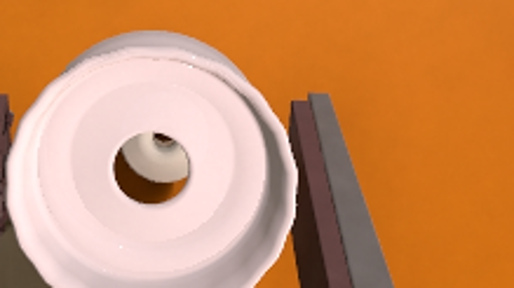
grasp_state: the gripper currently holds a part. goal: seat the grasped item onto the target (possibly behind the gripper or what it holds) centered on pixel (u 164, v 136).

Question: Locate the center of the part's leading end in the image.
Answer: (151, 140)
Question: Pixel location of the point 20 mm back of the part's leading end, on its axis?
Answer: (150, 182)
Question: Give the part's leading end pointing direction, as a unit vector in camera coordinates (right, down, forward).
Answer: [0.04, -0.14, 0.99]
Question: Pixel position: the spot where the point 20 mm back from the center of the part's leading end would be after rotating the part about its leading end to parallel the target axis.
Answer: (150, 155)
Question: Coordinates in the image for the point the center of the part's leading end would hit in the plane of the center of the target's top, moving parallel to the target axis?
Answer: (152, 137)
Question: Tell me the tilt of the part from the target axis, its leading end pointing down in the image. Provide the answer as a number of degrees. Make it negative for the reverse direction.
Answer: -13
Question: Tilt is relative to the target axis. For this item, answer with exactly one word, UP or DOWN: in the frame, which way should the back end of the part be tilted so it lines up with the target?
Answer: UP
